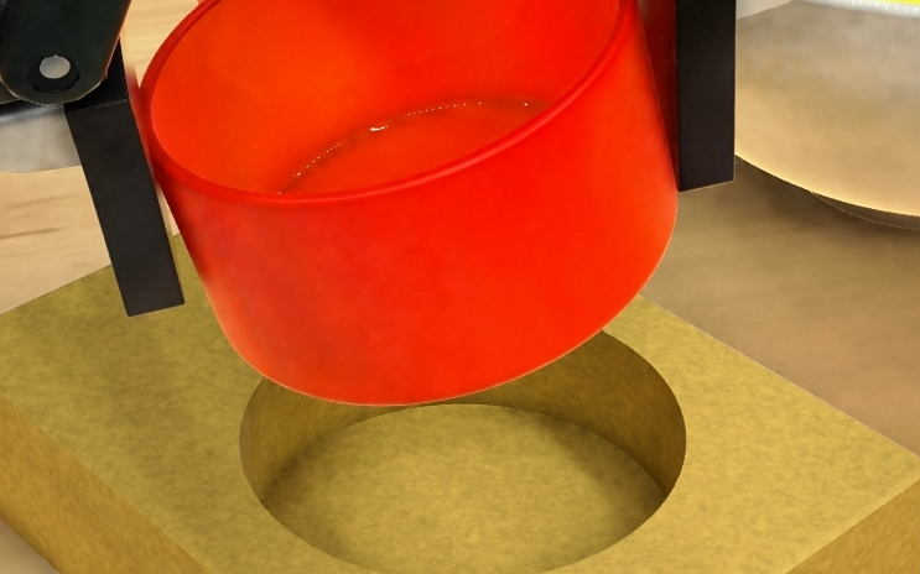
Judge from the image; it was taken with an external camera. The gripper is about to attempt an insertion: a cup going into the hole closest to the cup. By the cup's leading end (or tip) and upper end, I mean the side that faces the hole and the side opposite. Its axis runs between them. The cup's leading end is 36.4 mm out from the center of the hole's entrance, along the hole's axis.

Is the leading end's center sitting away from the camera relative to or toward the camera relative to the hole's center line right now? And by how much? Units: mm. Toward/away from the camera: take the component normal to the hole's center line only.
toward, 9.0 mm
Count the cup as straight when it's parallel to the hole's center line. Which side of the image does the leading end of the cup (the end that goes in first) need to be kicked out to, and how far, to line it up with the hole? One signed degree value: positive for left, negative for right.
13.9°
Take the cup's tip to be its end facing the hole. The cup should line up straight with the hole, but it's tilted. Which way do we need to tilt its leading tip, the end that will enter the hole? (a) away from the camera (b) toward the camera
b
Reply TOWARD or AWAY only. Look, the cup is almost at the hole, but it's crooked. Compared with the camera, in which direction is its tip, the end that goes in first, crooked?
AWAY
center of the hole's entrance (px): [461, 428]
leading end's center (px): [448, 250]
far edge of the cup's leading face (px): [443, 119]
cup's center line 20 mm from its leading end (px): [407, 128]
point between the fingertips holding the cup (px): [420, 223]
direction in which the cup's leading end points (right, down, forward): [0.25, 0.78, 0.57]
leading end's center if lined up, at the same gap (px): [460, 213]
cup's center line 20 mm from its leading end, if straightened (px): [446, 116]
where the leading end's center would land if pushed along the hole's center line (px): [450, 468]
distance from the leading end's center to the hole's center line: 9.1 mm
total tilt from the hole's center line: 14.7°
